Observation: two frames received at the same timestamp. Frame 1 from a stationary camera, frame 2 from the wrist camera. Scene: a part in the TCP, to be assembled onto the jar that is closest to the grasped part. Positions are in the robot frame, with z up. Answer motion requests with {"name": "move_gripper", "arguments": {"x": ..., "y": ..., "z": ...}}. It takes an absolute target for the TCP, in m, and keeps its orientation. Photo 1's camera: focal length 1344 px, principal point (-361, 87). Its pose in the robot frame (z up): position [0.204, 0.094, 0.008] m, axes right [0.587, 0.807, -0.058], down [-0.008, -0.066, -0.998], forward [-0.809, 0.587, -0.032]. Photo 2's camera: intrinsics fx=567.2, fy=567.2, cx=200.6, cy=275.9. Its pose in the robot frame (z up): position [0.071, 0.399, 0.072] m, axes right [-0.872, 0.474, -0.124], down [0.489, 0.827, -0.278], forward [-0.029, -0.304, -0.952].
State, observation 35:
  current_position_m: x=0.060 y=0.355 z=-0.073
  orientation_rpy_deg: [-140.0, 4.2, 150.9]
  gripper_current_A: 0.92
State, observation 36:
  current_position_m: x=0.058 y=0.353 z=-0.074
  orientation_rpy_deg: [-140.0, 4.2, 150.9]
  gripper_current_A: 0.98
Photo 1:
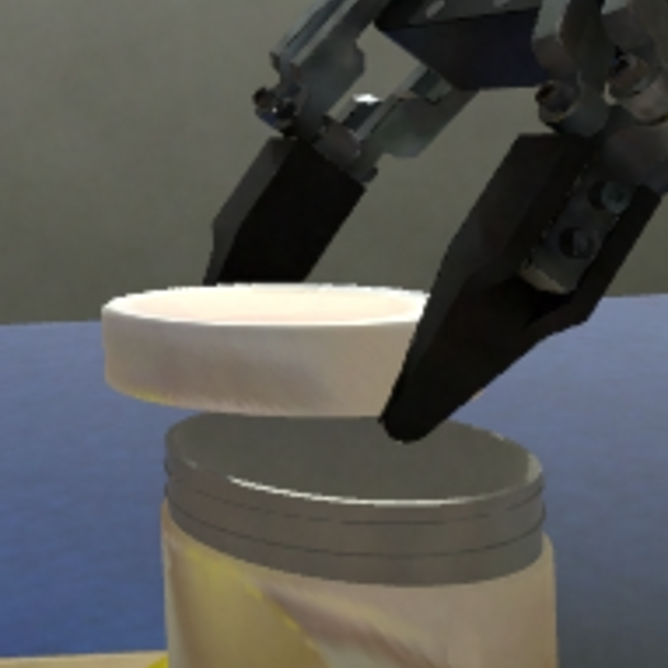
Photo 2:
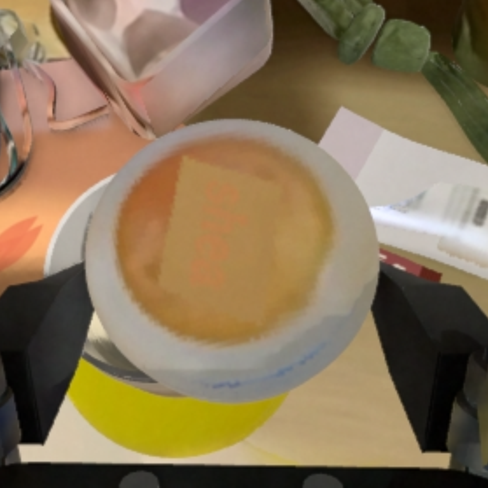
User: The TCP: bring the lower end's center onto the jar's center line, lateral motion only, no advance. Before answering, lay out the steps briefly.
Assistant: Now at x=0.058 y=0.353 z=-0.074
Move by x=0.018 y=-0.014 z=0.000
x: 0.058 + 0.018 = 0.076
y: 0.353 - 0.014 = 0.339
z: -0.074 + 0.000 = -0.074
Answer: {"name": "move_gripper", "arguments": {"x": 0.076, "y": 0.339, "z": -0.074}}
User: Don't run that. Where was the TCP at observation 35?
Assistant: x=0.060 y=0.355 z=-0.073
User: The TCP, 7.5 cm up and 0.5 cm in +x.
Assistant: {"name": "move_gripper", "arguments": {"x": 0.063, "y": 0.353, "z": 0.001}}
